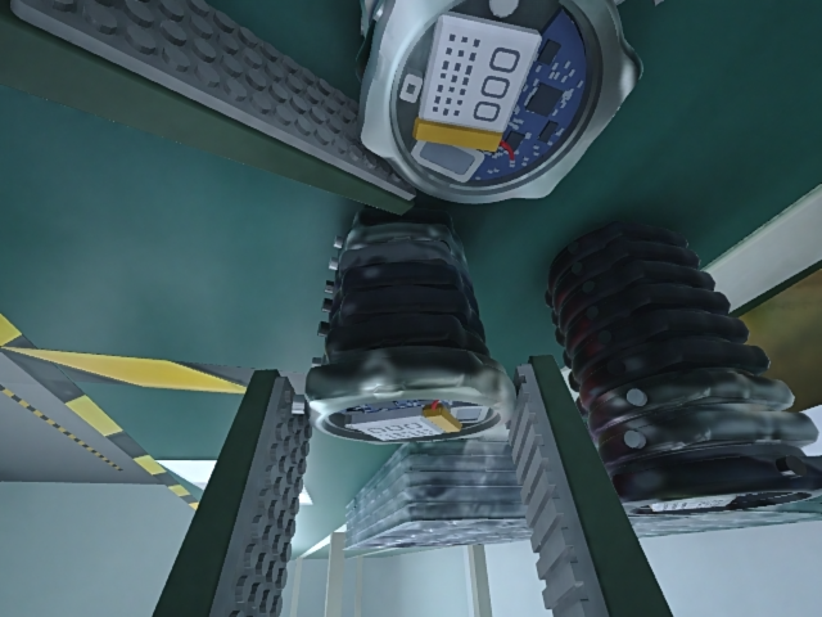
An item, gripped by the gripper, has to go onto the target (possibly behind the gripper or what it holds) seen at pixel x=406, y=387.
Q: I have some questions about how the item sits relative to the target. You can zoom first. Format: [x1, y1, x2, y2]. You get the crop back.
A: [190, 120, 600, 530]
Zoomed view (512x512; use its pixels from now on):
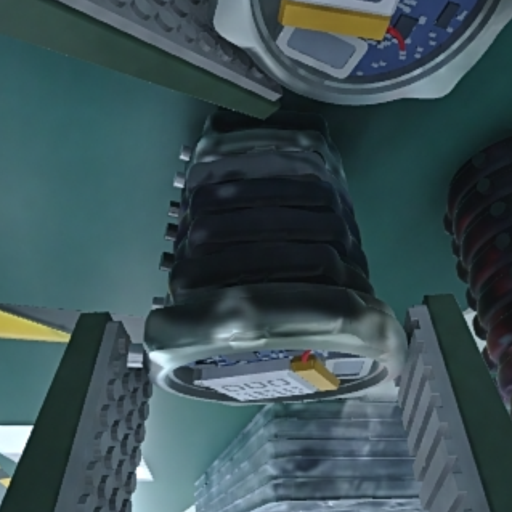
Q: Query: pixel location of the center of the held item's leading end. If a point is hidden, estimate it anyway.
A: [274, 327]
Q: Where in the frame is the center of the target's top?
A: [270, 334]
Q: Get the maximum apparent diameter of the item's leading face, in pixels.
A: 242 px
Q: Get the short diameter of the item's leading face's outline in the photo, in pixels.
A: 81 px
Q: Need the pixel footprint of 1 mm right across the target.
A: 4.8
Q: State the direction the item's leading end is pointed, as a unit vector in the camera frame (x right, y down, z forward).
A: [-0.04, -0.87, 0.50]
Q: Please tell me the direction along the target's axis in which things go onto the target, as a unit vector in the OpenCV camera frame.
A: [-0.03, -0.83, 0.56]
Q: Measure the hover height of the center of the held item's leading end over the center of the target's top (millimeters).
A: 4.6 mm
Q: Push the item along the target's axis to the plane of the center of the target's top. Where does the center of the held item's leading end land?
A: [274, 305]
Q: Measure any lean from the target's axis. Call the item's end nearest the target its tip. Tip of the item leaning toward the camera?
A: Yes
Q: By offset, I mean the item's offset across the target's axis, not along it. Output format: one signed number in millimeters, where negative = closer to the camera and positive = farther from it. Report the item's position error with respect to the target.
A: -13.7
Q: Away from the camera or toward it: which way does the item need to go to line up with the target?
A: away
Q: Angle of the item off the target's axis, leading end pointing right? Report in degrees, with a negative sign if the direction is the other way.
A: -0.3
